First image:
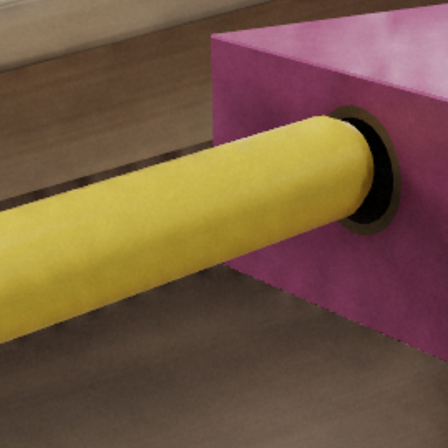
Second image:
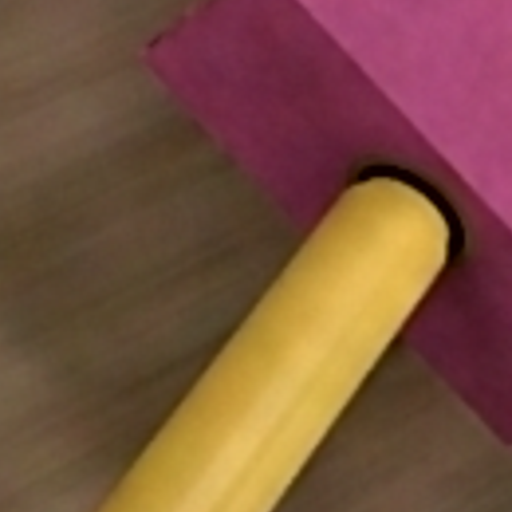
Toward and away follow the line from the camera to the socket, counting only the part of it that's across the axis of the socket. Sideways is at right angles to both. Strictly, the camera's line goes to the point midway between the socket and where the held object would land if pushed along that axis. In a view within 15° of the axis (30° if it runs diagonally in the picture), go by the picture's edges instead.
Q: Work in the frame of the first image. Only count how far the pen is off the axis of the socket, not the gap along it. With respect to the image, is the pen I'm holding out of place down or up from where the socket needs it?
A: up
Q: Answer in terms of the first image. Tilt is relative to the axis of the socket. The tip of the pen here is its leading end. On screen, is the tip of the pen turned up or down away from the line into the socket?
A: up
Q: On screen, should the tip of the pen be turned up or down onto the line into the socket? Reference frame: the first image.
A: down
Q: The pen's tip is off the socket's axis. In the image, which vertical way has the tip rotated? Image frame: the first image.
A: Up
